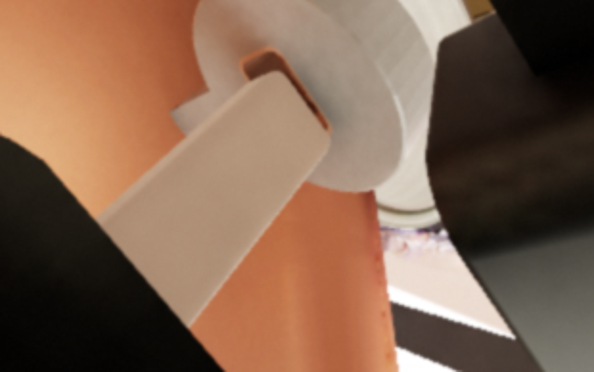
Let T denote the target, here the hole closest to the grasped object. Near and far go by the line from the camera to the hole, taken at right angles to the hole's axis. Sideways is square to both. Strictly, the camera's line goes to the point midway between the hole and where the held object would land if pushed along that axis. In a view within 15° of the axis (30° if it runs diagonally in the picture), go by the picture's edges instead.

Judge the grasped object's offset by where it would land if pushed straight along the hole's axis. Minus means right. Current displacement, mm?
-4.6 mm

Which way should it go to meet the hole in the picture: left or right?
Left

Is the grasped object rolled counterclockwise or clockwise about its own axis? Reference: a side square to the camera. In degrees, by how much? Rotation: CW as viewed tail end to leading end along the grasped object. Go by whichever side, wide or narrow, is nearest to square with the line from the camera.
18° clockwise

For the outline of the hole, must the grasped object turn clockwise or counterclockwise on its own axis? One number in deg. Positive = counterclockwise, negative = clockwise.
-2

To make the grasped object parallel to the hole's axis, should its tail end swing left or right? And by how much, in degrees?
0°
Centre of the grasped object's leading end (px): (292, 108)
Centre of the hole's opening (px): (283, 96)
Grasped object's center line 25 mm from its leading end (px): (238, 166)
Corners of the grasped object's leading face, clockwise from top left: (252, 80), (283, 66), (336, 139), (300, 145)
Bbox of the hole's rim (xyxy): [237, 47, 333, 137]
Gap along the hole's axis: 2.1 mm
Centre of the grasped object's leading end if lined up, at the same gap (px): (279, 100)
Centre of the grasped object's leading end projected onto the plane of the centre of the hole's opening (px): (296, 104)
